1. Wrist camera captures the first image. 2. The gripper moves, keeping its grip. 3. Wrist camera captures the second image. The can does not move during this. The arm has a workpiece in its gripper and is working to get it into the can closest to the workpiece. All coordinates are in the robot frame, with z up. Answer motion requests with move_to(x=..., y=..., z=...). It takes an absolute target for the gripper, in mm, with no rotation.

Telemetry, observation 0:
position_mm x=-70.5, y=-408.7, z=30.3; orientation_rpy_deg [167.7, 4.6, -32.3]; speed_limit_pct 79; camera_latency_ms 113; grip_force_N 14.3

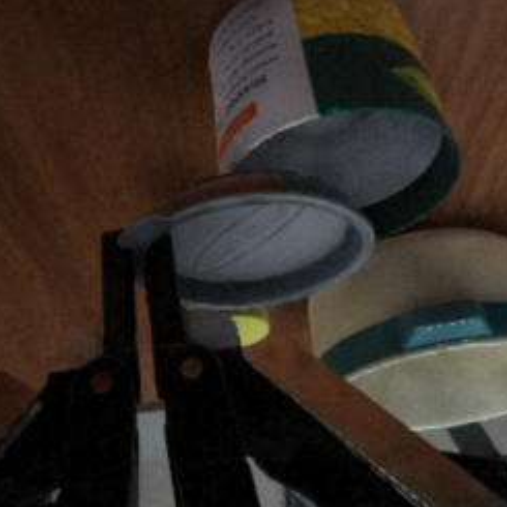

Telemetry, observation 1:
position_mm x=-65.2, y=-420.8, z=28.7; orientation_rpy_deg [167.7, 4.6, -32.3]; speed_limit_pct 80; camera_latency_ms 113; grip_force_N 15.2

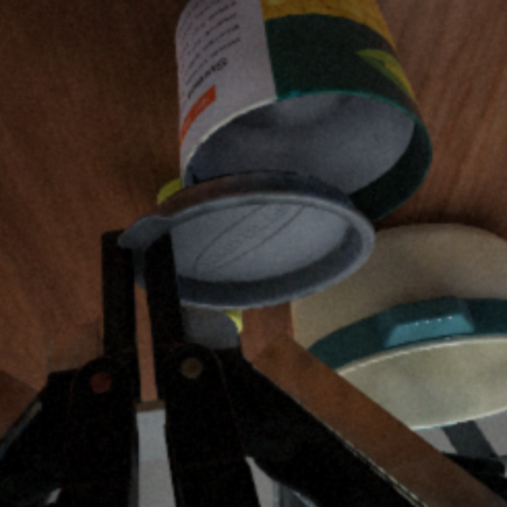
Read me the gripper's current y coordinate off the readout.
-420.8 mm
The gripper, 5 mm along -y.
move_to(x=-65.2, y=-425.8, z=28.7)
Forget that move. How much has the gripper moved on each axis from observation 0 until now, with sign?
x=5.3, y=-12.1, z=-1.6
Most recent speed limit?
80%
